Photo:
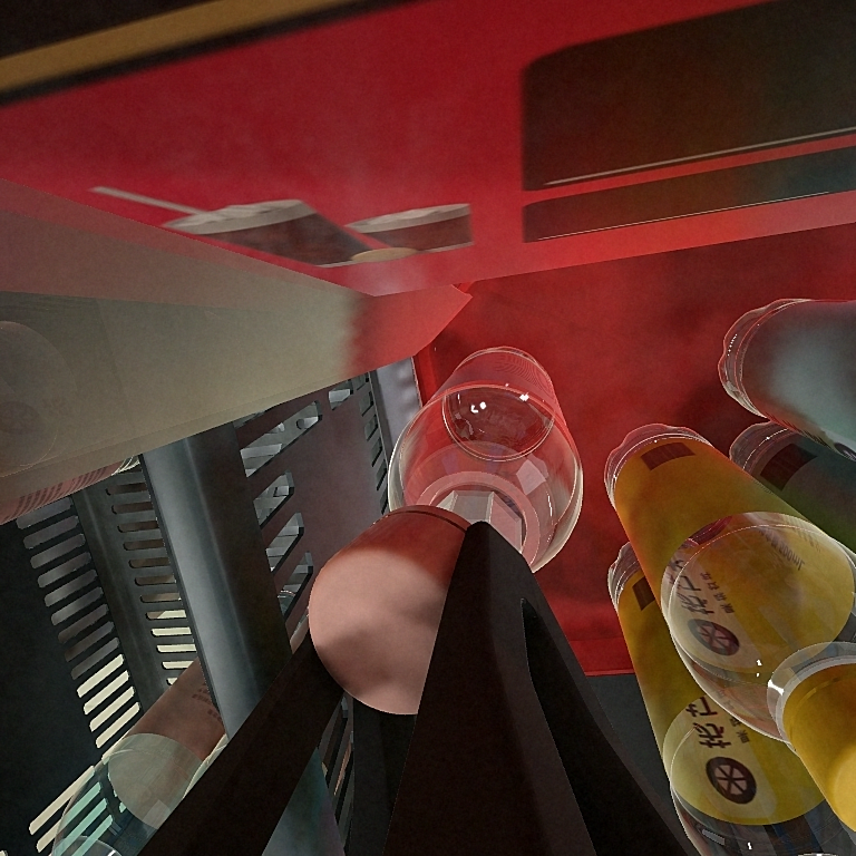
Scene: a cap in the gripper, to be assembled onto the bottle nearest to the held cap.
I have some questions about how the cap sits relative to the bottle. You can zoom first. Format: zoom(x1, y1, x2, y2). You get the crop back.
zoom(290, 470, 600, 780)
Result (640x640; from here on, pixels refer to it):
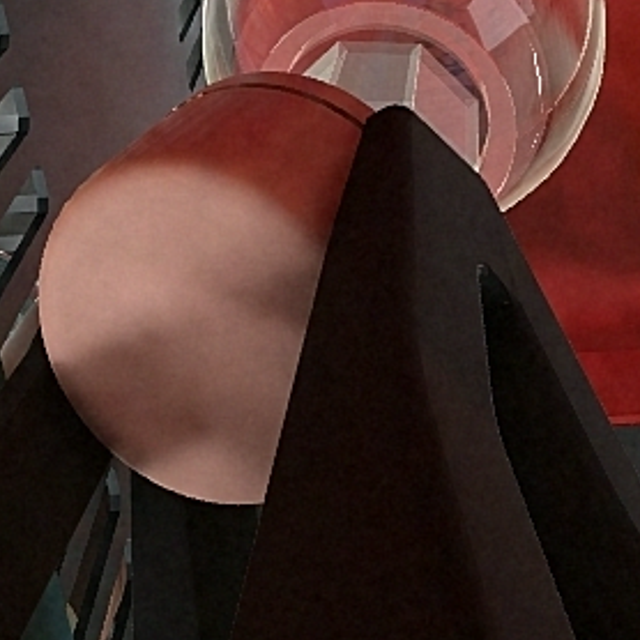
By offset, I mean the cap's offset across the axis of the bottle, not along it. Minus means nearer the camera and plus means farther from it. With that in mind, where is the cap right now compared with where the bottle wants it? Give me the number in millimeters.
-2.2 mm
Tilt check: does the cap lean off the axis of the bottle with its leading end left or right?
right
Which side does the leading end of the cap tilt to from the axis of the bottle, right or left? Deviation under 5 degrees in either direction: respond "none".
right
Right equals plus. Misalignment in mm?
-7.0 mm
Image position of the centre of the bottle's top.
(366, 202)
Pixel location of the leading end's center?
(285, 226)
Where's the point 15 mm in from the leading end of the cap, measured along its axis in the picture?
(221, 305)
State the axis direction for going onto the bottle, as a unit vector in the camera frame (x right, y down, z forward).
[0.16, -0.23, 0.96]
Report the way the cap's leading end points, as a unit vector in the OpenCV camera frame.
[0.34, -0.17, 0.92]
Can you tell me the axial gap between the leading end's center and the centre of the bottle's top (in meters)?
0.0125
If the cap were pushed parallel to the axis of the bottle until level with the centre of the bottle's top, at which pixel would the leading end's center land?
(305, 165)
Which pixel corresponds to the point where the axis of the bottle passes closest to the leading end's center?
(353, 267)
